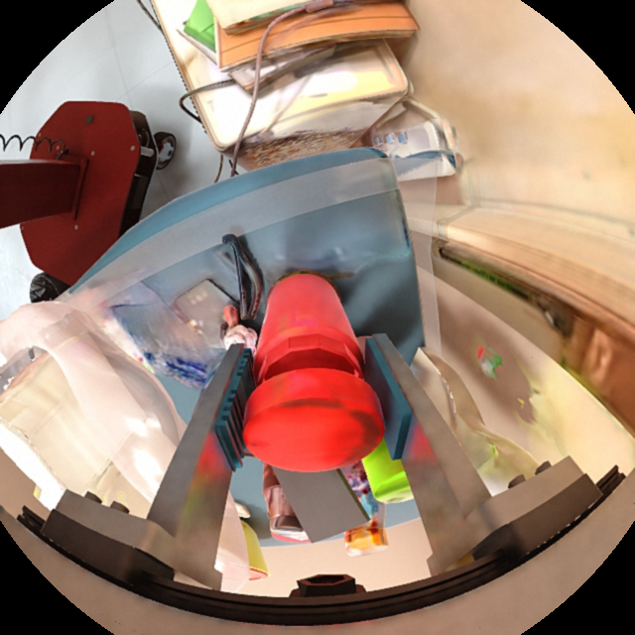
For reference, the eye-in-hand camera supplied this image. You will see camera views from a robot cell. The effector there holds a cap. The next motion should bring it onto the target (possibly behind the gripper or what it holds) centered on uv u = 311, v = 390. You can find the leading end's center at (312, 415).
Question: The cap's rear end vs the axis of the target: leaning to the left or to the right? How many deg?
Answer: left, 1°
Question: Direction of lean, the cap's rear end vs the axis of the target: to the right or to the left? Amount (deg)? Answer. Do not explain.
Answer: left, 1°
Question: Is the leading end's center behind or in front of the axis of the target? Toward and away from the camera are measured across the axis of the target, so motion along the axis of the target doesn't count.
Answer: behind
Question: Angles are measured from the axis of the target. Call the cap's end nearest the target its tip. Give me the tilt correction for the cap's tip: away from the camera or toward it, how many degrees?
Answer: Away from the camera, 6°
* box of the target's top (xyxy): [257, 344, 362, 425]
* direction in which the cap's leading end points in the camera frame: [-0.06, -0.51, 0.86]
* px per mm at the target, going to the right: 2.6
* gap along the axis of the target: 12.0 mm
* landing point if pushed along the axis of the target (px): (310, 393)
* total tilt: 6°
